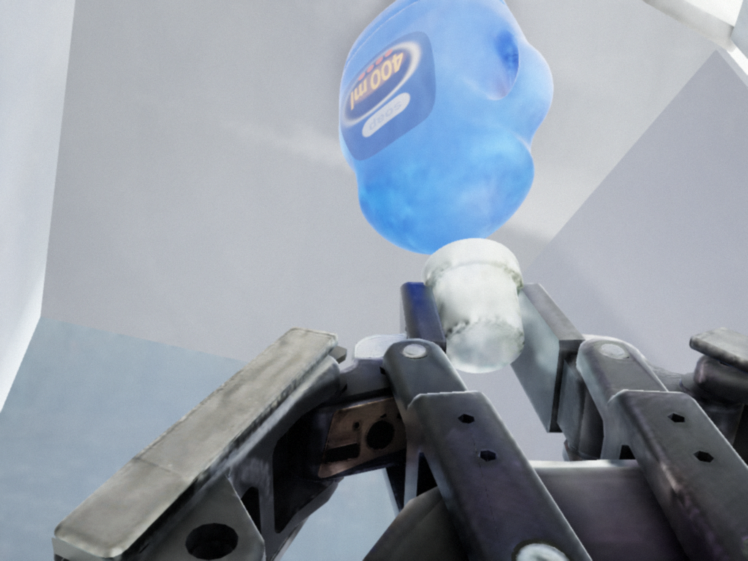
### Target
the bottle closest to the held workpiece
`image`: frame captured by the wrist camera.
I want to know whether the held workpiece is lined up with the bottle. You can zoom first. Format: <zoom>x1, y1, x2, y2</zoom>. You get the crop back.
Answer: <zoom>380, 130, 610, 360</zoom>
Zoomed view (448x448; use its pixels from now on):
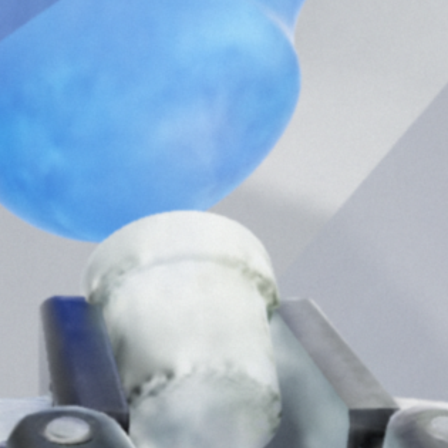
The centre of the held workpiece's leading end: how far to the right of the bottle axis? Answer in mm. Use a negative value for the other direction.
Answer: -0.1
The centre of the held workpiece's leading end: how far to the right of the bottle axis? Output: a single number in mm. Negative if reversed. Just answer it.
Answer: -0.1
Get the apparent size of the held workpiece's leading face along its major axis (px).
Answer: 193
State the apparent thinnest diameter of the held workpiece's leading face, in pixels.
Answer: 139
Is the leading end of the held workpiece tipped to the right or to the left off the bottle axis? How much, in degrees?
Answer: 1° right
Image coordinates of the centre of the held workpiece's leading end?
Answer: (174, 283)
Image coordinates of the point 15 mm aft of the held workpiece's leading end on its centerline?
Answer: (189, 364)
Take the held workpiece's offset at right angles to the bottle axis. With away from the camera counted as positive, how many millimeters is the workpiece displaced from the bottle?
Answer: -3.3 mm
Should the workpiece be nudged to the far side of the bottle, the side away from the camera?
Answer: Yes
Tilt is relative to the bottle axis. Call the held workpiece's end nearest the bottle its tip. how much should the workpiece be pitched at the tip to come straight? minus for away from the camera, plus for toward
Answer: +4°
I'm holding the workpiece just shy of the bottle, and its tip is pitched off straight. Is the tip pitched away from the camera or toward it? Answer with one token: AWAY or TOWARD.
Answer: AWAY
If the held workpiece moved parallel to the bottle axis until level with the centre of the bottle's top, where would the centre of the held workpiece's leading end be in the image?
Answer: (152, 173)
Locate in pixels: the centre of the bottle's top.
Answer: (156, 189)
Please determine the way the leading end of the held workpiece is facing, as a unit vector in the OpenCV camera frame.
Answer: [-0.02, -0.68, 0.74]
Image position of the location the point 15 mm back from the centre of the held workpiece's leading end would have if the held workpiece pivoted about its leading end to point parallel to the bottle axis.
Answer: (192, 370)
